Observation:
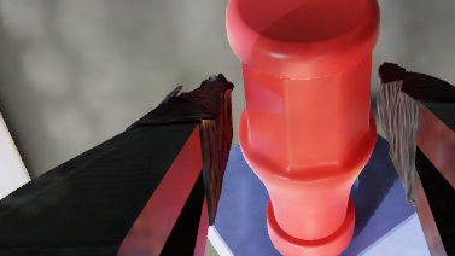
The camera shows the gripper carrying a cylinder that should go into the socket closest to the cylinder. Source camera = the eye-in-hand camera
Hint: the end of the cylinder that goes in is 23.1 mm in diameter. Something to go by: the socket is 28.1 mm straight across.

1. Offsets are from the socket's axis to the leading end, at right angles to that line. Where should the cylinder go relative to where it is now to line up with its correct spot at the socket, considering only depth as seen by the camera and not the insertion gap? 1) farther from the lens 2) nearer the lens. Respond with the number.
1
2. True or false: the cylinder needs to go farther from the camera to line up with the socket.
True
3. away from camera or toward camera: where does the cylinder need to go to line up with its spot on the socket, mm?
away from camera, 18.3 mm
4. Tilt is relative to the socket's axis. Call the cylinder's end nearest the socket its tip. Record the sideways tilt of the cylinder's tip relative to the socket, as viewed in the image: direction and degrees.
Left, 12°
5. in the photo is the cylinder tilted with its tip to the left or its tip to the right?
left
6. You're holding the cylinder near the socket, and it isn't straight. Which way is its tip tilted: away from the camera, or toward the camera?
away
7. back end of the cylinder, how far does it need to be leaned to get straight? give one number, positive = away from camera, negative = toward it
+13°
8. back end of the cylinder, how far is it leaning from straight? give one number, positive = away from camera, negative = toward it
-13°
